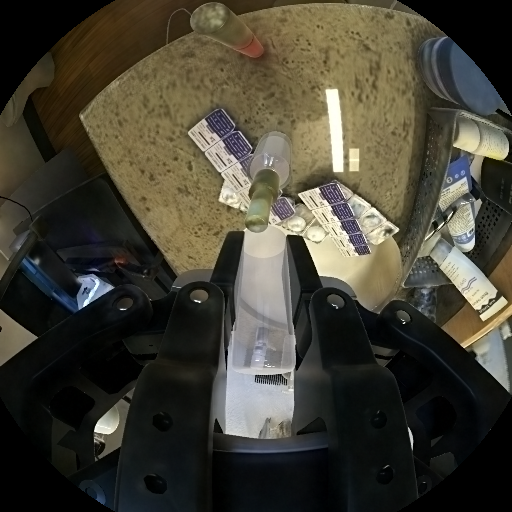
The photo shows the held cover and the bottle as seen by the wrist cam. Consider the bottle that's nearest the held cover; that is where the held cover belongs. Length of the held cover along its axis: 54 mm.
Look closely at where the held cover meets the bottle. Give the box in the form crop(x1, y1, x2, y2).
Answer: crop(210, 170, 360, 320)
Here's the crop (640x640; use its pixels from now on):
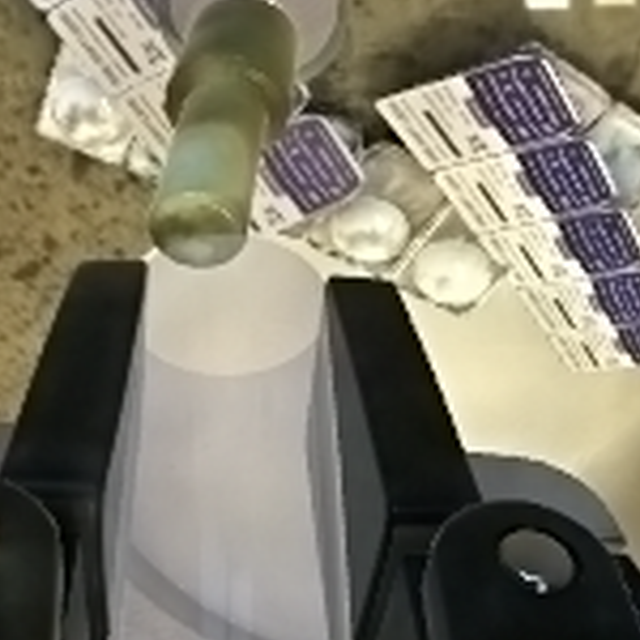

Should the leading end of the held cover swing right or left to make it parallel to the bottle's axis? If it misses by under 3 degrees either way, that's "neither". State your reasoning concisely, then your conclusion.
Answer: Leading end at (226, 310)
30 mm back along its center line: (227, 568)
If it were straight, that would be at (175, 564)
The difference has a component of 51.0 px right
At about 11.97 px/mm, that's 51.0 / 11.97 = 4.3 mm
Its rear end leans asin(4.3 / 30) = 8° that way, so its leading end points left
=> right

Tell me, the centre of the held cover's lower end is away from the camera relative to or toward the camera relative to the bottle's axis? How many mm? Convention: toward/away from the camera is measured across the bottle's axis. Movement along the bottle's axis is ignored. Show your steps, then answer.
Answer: Leading end at (226, 310), bottle at (195, 235)
Gap along the axis ≈ 14.0 mm
Pushed straight on, it lands at (243, 225)
Its miss has a component of 20.5 px toward the camera
Scale that way ≈ 6.43 px/mm
Offset = 20.5 / 6.43 = 3.2 mm
=> toward, 3.2 mm

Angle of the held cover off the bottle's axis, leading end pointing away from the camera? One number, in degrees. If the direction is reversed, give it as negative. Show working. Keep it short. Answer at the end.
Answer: If it were straight, the held cover would be seen about 46° from end-on
It's seen about 45° from end-on
Its rear end leans 46 - 45 = 1° toward the camera, so its leading end points away from the camera
=> +1

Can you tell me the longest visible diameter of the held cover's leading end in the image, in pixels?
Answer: 203 px

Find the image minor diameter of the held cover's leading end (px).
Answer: 140 px

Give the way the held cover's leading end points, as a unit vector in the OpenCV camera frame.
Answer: [0.02, -0.76, 0.65]
